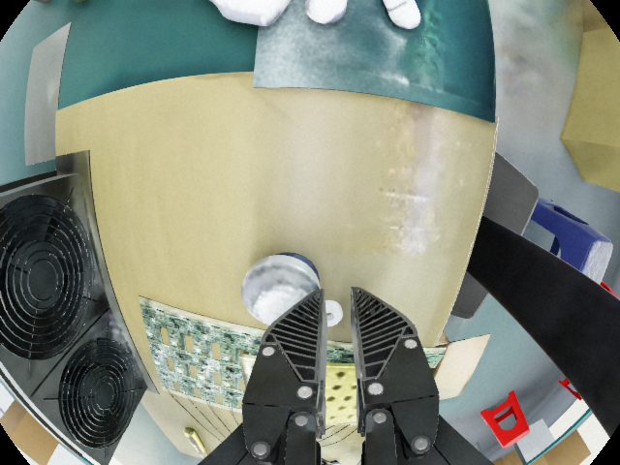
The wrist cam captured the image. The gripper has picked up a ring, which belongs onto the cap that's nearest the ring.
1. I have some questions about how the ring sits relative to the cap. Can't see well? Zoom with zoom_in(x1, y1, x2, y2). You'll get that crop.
zoom_in(230, 180, 470, 420)
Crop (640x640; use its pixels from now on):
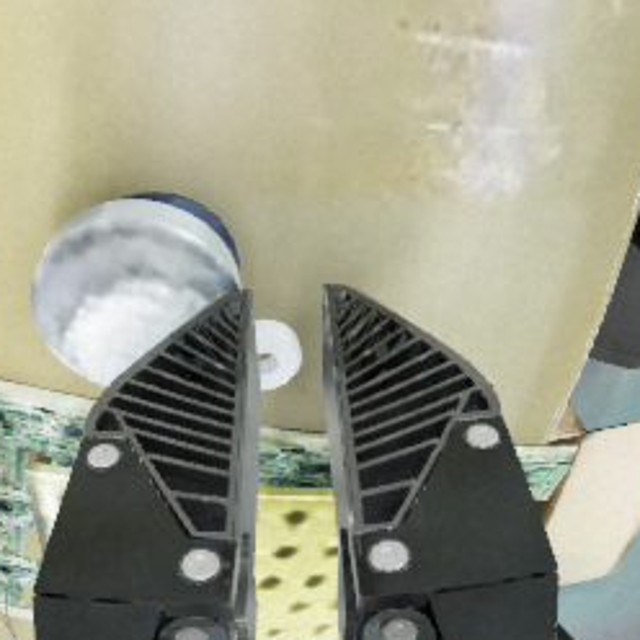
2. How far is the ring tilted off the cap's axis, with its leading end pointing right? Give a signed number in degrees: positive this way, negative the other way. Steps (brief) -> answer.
Leading end at [261, 350]
10 mm back along its center line: [267, 379]
If it were straight, that would be at [264, 380]
The difference has a component of 2.9 px right
At about 4.98 px/mm, that's 2.9 / 4.98 = 0.6 mm
Its rear end leans asin(0.6 / 10) = 3° that way, so its leading end points left
So: -3
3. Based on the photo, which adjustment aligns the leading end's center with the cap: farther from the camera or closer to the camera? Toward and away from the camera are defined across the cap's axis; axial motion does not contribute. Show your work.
Leading end at [261, 350], cap at [134, 314]
Gap along the axis ≈ 4.7 mm
Pushed straight on, it lands at [260, 337]
Its miss has a component of 17.1 px farther from the camera
Scale that way ≈ 3.71 px/mm
Offset = 17.1 / 3.71 = 4.6 mm
So: Closer
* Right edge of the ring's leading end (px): [298, 349]
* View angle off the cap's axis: 35°
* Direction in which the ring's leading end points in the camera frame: [-0.06, -0.33, 0.94]
